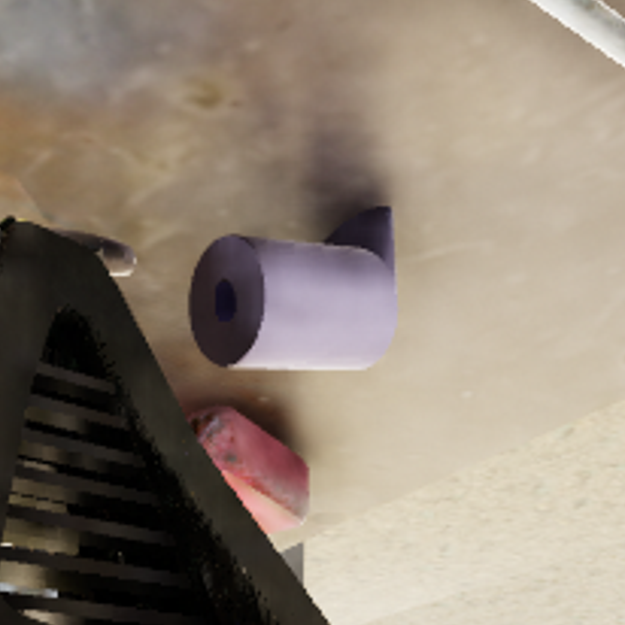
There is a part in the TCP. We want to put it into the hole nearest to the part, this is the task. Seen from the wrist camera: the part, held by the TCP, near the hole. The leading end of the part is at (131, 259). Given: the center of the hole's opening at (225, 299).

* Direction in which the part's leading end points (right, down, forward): [0.71, 0.16, 0.69]

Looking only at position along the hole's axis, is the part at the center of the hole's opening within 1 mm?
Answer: No
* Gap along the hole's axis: 17.9 mm
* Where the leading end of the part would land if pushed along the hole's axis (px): (222, 267)
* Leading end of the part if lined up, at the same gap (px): (133, 294)

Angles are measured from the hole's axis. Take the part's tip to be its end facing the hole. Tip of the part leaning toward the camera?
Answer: No

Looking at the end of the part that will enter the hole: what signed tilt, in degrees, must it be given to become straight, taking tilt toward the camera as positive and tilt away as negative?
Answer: 8.5°

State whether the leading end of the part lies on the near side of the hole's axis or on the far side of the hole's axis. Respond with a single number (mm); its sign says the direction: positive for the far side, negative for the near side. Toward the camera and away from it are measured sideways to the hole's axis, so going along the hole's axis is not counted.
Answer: +1.5

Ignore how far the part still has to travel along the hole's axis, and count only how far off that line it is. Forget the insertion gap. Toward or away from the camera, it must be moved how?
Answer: Toward the camera
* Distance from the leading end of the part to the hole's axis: 5.6 mm
